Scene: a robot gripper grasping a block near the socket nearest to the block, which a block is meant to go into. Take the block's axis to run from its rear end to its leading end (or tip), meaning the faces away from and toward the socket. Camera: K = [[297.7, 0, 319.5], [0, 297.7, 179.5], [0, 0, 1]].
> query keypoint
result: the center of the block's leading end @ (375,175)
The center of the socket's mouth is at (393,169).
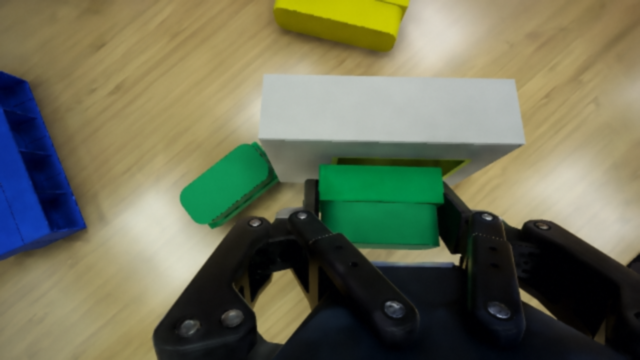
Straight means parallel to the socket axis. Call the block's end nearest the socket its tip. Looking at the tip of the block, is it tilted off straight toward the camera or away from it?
Away
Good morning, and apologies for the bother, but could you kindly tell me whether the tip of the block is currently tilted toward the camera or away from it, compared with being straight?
Away
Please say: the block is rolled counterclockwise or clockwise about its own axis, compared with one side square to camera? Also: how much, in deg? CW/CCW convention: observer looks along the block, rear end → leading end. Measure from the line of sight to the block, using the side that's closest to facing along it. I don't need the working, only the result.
clockwise, 11°
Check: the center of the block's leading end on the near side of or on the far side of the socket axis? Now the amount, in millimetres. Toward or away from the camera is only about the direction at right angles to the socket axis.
near side, 8 mm
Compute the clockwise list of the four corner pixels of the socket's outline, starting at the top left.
(338,157), (466,160), (440,178), (334,176)
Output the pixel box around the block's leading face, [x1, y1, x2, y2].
[318, 164, 442, 185]
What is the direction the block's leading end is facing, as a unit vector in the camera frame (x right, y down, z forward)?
[0.03, -0.95, 0.31]
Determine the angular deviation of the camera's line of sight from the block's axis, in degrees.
71°
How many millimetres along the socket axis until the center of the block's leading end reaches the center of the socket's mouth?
6 mm
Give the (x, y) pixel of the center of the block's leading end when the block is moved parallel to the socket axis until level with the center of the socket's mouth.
(374,166)
